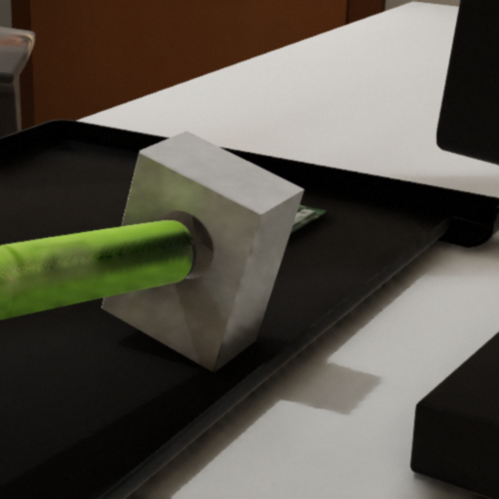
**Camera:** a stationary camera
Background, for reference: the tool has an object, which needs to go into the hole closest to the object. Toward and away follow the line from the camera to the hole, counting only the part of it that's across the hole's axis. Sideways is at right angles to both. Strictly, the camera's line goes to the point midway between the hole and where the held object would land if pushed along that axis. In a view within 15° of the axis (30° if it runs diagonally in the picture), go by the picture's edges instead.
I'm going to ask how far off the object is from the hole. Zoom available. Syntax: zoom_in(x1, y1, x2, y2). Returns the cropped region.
zoom_in(0, 150, 290, 440)
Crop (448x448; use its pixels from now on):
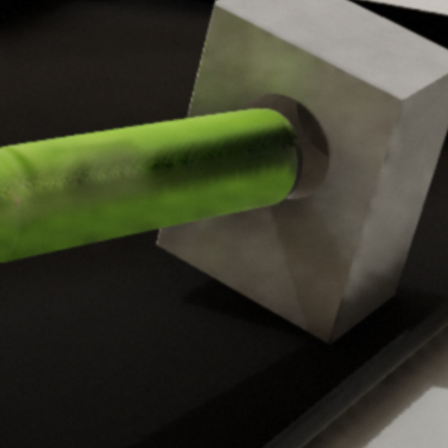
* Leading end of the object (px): x=271, y=154
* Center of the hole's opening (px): x=282, y=146
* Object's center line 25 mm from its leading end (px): x=179, y=171
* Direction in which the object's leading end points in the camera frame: [0.63, -0.12, 0.77]
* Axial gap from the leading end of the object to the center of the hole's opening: 2.5 mm
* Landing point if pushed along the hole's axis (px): x=278, y=151
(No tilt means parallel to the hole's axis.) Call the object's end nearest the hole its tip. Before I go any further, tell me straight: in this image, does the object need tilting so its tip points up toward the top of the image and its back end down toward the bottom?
Yes
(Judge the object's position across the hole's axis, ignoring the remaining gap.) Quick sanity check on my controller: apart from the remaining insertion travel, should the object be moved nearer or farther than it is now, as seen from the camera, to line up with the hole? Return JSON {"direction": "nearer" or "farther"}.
{"direction": "nearer"}
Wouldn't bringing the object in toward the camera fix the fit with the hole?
Yes
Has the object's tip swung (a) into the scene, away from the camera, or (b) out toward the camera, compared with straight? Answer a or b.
b
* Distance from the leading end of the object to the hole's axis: 1.5 mm
